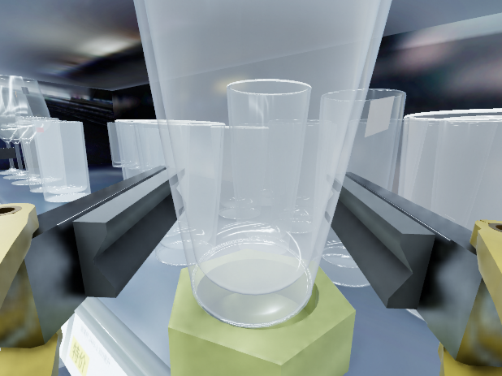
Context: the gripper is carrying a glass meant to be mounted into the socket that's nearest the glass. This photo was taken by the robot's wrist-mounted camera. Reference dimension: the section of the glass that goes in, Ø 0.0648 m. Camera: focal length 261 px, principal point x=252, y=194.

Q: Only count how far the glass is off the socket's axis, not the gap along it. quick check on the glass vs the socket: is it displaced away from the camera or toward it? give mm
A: toward the camera, 6.1 mm
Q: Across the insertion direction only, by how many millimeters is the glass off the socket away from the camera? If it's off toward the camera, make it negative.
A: -6.1 mm
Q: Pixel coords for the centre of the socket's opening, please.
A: x=257, y=286
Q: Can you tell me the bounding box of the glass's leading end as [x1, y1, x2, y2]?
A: [191, 241, 311, 330]
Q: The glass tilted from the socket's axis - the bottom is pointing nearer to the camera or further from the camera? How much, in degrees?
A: Further, 13.9°
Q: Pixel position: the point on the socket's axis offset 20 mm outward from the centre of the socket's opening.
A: x=258, y=252
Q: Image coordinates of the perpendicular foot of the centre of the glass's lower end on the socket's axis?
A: x=258, y=271
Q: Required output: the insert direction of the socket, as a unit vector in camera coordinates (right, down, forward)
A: [-0.02, 0.97, 0.22]
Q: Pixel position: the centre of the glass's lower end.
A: x=251, y=276
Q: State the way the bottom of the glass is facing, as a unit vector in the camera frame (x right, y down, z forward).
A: [-0.03, 0.89, 0.45]
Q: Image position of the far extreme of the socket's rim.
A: x=257, y=258
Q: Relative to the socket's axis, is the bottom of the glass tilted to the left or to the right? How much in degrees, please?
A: Left, 0.7°
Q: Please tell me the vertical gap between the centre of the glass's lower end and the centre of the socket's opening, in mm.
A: 9.3 mm
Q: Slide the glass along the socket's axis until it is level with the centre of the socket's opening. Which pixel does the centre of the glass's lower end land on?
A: x=251, y=292
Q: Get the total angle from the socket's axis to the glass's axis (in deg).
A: 14.0°
